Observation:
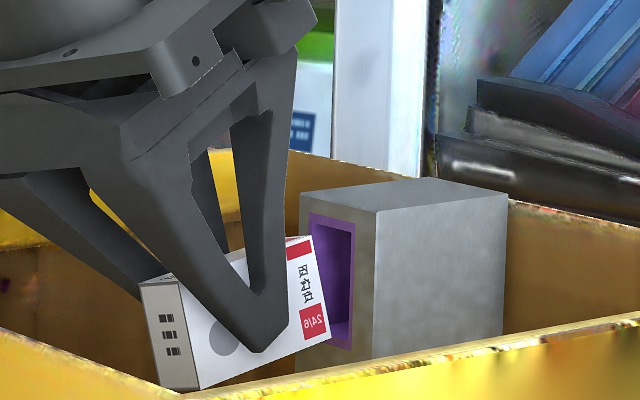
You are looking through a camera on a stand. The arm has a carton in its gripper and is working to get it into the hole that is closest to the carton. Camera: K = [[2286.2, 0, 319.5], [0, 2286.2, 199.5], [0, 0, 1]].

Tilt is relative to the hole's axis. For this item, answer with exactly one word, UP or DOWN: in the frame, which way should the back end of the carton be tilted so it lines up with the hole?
UP

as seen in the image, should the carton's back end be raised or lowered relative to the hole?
it should be raised.

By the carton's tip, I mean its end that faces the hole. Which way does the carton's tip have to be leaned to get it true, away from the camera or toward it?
Toward

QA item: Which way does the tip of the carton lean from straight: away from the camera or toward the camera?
The tip leans 8.4° away from the camera.

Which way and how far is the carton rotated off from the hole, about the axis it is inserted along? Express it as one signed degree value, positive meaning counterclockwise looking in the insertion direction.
+12.1°

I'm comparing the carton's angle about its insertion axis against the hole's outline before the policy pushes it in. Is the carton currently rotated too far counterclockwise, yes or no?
Yes.

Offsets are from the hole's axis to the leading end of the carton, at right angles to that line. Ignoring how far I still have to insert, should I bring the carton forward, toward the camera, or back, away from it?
I should bring it back.

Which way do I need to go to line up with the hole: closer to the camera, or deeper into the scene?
Deeper into the scene.

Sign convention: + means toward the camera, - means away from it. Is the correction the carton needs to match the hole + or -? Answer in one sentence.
The correction is -.
